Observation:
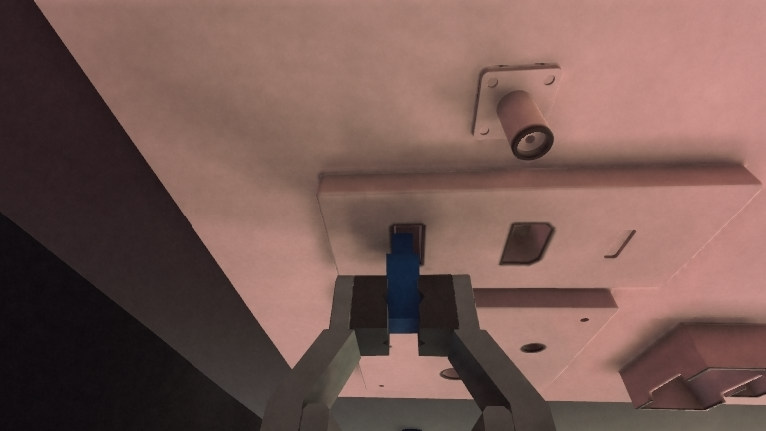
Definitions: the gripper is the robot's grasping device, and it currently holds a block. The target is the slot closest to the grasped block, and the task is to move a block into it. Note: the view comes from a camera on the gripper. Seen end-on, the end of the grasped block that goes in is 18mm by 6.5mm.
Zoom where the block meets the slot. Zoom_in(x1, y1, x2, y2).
zoom_in(340, 200, 500, 360)
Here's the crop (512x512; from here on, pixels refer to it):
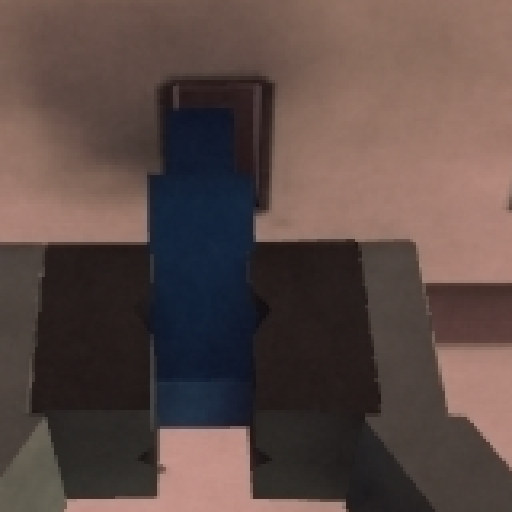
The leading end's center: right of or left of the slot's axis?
Left
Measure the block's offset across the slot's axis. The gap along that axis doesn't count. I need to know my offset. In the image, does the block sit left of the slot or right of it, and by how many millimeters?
Left of it, 2 mm
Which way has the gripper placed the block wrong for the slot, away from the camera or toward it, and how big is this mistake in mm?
Away from the camera, 2 mm.
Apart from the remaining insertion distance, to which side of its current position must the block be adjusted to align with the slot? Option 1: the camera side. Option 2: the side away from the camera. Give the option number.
1
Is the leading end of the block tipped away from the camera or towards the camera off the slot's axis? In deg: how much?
0°
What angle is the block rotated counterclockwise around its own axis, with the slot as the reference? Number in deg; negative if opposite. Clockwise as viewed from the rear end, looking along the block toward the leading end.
1
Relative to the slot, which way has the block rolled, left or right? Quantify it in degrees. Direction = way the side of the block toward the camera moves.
1° left
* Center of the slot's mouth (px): [218, 151]
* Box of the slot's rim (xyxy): [171, 84, 263, 208]
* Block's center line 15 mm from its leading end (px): [204, 294]
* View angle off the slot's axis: 52°
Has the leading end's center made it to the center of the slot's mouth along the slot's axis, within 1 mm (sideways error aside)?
Yes
